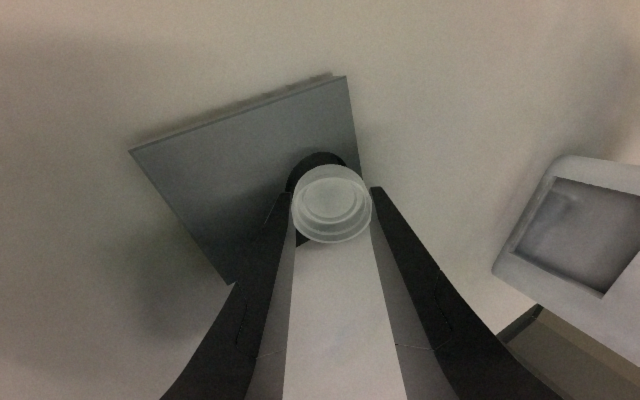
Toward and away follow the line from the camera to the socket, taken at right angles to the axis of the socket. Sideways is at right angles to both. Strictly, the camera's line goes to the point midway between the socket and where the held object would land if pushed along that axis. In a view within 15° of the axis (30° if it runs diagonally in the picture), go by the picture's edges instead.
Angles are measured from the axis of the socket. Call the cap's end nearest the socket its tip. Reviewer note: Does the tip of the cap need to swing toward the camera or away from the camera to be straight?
The tip needs to swing 15° toward the camera.
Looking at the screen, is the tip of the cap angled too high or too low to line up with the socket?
Too high
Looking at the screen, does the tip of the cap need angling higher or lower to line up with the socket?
Lower
